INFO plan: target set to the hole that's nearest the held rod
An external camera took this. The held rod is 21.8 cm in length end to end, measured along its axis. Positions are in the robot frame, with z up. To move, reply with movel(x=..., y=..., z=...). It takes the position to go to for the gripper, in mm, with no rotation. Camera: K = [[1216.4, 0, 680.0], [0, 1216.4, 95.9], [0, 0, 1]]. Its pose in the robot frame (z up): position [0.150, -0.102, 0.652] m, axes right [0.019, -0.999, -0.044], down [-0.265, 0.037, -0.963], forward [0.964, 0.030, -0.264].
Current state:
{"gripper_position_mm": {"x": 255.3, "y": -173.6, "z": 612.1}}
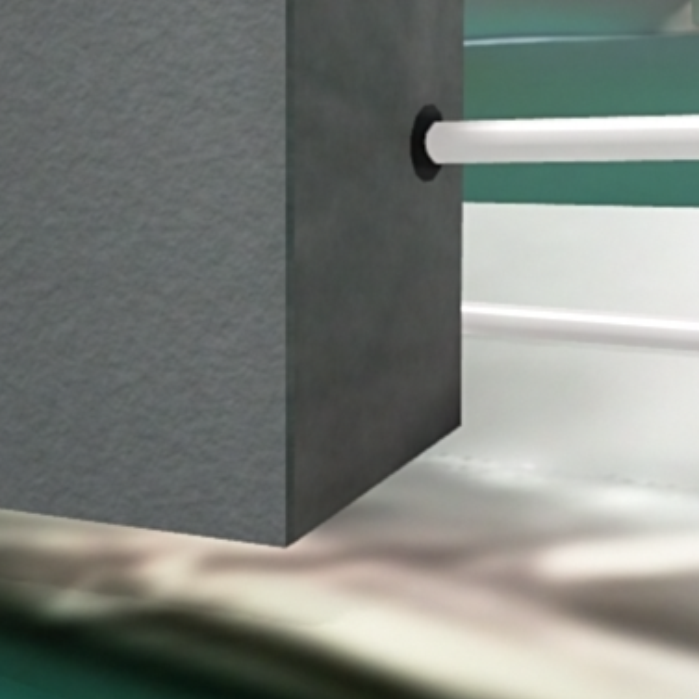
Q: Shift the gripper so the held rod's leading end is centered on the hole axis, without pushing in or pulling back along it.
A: movel(x=259.6, y=-174.6, z=610.5)
